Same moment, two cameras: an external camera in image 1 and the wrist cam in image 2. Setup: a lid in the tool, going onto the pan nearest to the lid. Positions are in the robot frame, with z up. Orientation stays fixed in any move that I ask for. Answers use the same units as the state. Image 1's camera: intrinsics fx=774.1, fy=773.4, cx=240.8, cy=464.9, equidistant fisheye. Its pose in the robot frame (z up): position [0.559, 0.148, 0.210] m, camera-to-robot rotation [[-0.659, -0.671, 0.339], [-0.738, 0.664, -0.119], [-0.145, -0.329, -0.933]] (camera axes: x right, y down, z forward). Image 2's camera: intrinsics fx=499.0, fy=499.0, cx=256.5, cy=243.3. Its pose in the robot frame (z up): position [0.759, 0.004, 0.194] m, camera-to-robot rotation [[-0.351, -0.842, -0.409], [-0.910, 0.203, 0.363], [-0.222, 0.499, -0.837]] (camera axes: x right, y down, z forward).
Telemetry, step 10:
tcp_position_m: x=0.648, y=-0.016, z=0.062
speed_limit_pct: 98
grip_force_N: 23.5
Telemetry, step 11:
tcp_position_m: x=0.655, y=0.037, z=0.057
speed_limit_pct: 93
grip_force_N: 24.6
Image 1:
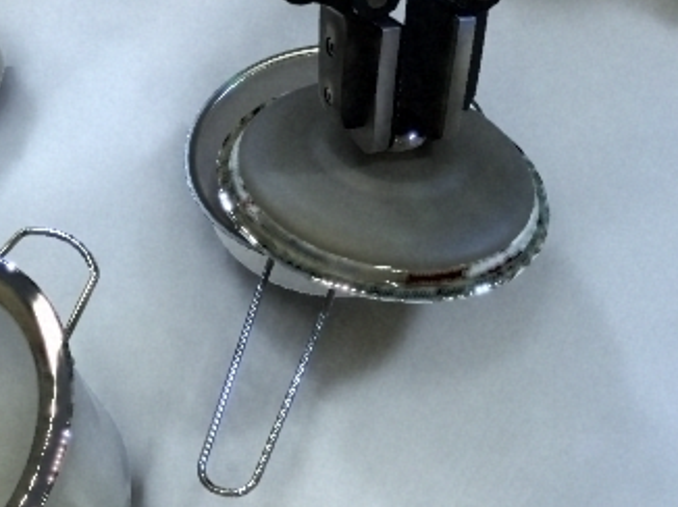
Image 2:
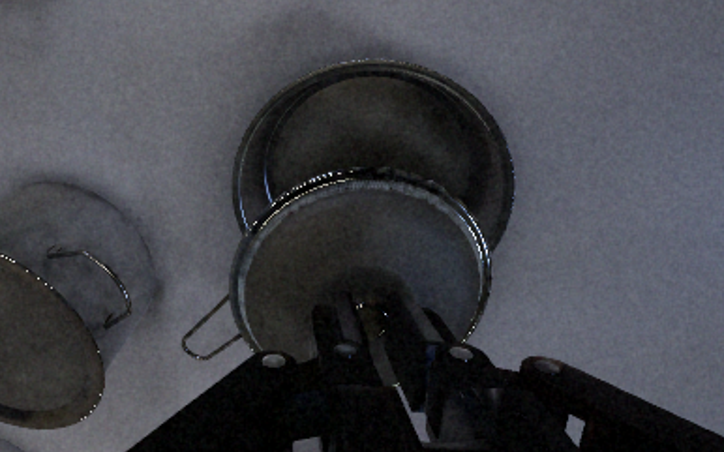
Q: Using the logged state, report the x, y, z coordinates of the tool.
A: x=0.655, y=0.037, z=0.057
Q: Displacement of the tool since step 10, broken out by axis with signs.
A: x=0.007, y=0.053, z=-0.005
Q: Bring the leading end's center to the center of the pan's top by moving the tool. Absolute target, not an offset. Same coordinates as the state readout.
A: x=0.684, y=0.028, z=0.044
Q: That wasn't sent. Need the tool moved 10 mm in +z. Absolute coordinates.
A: x=0.655, y=0.037, z=0.067
